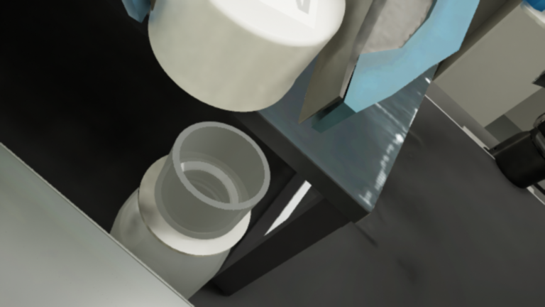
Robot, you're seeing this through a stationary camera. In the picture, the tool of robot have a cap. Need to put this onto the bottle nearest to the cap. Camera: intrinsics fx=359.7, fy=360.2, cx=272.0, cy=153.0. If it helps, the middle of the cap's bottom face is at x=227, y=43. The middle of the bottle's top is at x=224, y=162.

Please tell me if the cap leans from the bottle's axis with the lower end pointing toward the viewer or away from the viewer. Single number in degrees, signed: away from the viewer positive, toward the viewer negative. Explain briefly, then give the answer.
If it were straight, the cap would be seen about 56° from end-on
It's seen about 44° from end-on
Its top leans 56 - 44 = 12° toward the viewer, so its lower end points away from the viewer
Final answer: 12
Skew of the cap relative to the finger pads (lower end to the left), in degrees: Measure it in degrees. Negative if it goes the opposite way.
1
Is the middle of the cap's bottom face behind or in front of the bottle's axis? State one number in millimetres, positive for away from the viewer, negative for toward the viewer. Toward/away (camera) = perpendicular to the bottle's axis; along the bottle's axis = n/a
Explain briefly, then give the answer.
Lower end at x=227, y=43, bottle at x=224, y=162
Gap along the axis ≈ 36.3 mm
Pushed straight on, it lands at x=187, y=124
Its miss has a component of 14.4 px away from the viewer
Scale that way ≈ 2.22 px/mm
Offset = 14.4 / 2.22 = 6.5 mm
Final answer: 6.5
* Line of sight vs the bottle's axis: 40 deg
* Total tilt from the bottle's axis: 13 deg
